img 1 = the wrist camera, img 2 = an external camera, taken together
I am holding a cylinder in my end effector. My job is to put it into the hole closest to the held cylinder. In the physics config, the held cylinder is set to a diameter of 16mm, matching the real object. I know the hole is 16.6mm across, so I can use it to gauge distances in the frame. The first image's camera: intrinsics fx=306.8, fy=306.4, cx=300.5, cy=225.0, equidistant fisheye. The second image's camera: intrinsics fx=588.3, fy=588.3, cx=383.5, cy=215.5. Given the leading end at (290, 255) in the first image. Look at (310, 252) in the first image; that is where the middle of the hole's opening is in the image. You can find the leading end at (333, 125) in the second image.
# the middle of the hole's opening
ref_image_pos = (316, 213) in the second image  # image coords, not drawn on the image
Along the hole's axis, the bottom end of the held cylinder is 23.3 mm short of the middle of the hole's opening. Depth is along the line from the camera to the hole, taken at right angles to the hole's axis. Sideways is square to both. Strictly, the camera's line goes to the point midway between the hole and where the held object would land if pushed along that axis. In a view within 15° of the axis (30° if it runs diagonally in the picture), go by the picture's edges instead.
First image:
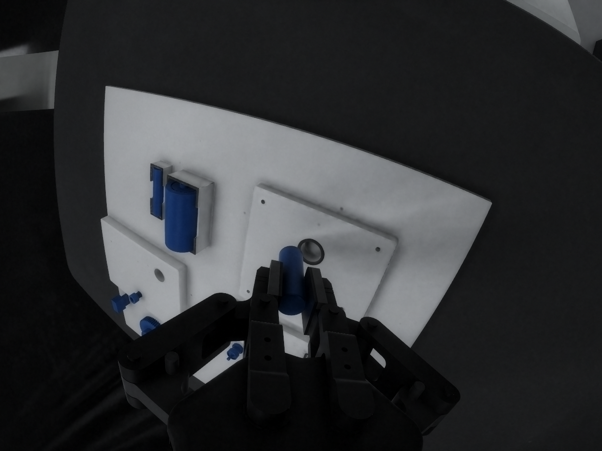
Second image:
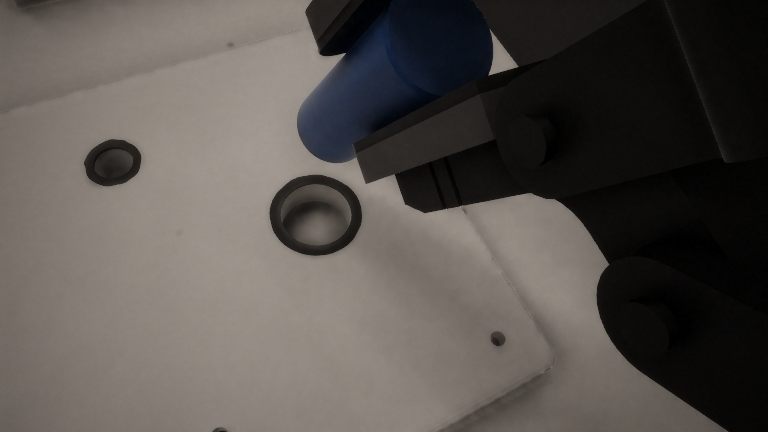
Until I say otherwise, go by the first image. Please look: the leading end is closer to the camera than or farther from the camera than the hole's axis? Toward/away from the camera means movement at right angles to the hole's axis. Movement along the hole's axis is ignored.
closer

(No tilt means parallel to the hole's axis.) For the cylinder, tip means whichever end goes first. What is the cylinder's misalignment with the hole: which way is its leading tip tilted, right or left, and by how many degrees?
Left, 23 degrees

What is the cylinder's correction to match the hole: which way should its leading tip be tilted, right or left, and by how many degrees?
Right, 23 degrees

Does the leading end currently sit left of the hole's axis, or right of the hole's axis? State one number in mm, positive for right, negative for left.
-8
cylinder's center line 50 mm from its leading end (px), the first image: (291, 305)
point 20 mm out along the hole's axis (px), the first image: (299, 264)
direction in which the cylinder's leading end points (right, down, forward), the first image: [-0.03, -0.45, 0.89]
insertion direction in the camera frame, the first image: [0.41, -0.36, 0.84]
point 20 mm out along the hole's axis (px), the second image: (319, 167)
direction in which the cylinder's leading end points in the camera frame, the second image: [-0.36, 0.08, 0.93]
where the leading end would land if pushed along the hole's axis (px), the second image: (328, 183)
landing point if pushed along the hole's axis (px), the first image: (304, 241)
